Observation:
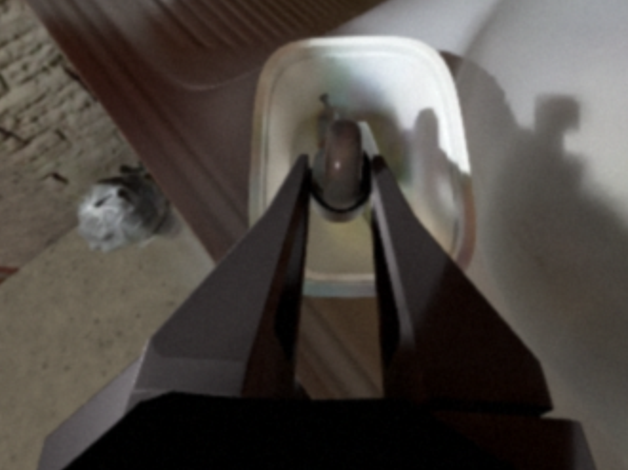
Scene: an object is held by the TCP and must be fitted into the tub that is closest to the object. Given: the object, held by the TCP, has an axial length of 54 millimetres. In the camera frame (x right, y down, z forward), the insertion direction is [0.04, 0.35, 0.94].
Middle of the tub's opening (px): (357, 150)
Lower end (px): (339, 193)
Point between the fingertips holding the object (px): (340, 165)
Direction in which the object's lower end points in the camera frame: [0.04, 0.33, 0.94]
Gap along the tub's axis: 2.3 mm
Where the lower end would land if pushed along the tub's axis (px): (338, 195)
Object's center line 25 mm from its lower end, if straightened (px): (341, 175)
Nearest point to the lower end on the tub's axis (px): (358, 147)

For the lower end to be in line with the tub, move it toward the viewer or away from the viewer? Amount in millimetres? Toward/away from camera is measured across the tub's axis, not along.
20.9 mm away

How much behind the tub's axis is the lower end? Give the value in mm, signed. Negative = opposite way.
-20.9
